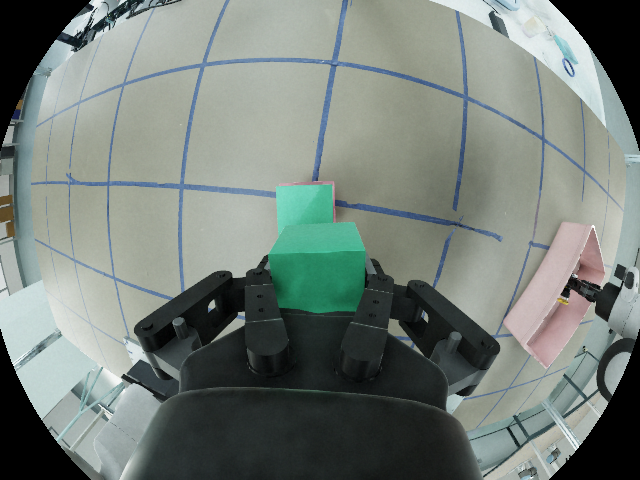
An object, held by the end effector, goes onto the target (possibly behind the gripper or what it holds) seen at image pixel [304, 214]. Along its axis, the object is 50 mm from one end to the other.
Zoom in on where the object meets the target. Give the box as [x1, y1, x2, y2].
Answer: [230, 120, 430, 320]
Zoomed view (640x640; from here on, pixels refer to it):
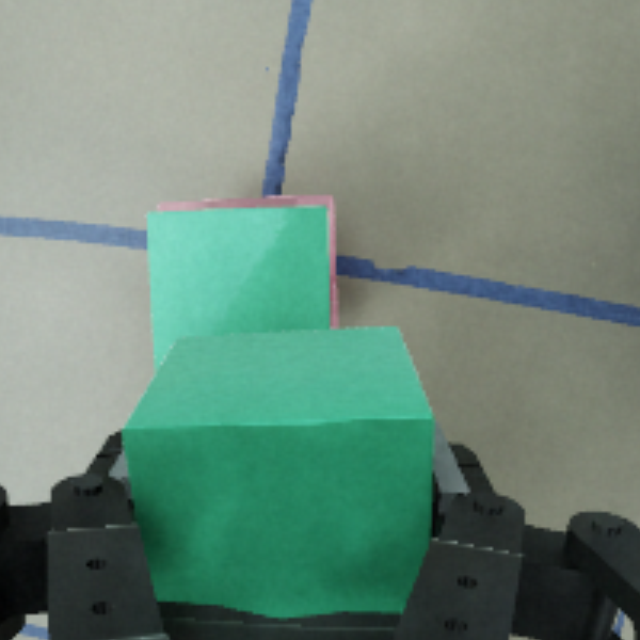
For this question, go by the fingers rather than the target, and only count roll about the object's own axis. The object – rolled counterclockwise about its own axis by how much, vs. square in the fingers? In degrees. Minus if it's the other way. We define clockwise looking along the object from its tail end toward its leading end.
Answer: 6
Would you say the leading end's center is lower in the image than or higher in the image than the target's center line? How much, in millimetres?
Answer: 25.2 mm lower
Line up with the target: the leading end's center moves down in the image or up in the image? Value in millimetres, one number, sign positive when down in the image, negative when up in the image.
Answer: -25.2
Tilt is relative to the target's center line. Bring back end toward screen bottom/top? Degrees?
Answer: Toward screen top, 7°
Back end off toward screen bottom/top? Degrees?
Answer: Toward screen bottom, 7°
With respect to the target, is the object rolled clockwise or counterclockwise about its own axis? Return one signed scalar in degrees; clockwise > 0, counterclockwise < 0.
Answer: -2
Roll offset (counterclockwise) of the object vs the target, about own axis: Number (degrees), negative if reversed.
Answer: 2
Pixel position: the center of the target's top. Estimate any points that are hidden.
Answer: (238, 303)
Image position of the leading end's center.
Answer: (292, 429)
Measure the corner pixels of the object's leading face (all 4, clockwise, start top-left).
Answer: (175, 336), (398, 324), (399, 513), (198, 521)
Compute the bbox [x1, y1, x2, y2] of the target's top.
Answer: [144, 204, 332, 397]
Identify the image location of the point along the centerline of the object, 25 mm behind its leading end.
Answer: (289, 481)
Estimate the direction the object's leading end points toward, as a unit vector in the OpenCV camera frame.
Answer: [0.03, -0.35, 0.94]
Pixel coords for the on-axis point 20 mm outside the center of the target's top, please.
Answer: (230, 313)
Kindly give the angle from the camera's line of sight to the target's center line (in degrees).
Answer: 9
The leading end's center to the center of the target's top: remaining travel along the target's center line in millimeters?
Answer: Hard to tell when looking along the axis: probably 18 to 38 mm. A side view would settle it.
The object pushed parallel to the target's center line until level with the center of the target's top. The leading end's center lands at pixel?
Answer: (295, 396)
